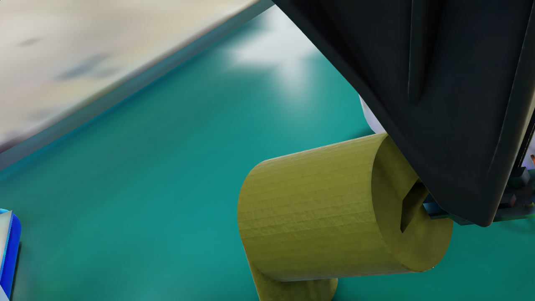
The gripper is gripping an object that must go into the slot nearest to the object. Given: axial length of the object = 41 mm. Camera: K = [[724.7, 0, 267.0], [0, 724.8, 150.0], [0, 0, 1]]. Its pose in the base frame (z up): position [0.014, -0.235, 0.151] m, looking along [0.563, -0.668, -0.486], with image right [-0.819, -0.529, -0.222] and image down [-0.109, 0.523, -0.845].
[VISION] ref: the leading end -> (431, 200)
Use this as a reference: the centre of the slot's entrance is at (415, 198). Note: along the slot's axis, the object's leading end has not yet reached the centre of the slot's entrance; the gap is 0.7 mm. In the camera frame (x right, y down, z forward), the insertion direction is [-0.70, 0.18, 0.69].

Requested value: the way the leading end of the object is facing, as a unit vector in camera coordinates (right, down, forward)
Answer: [-0.71, 0.17, 0.68]

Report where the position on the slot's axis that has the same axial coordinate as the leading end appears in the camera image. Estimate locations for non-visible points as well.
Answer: (417, 198)

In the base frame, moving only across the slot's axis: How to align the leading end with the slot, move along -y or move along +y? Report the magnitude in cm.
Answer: +y, 0.51 cm

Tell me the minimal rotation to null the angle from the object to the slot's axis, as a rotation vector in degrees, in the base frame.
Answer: [0, 1, -1]

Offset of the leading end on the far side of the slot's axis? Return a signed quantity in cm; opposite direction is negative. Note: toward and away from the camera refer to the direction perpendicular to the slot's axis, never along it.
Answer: 0.66

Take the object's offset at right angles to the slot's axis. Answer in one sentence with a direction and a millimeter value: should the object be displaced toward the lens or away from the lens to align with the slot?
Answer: It should be displaced 6.6 mm toward the lens.

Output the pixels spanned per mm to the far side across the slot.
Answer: 2.2

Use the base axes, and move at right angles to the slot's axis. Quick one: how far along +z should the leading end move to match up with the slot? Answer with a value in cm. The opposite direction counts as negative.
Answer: 0.40

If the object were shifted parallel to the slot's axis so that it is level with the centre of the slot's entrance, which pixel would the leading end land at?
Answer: (429, 200)

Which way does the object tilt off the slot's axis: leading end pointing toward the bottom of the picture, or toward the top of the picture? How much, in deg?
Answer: 0 degrees

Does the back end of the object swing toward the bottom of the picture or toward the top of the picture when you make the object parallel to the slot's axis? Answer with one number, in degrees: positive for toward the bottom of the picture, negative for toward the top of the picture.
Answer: 0

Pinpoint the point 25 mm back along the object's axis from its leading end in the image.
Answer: (521, 187)

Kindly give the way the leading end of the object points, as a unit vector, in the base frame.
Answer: [0.95, 0.01, -0.32]
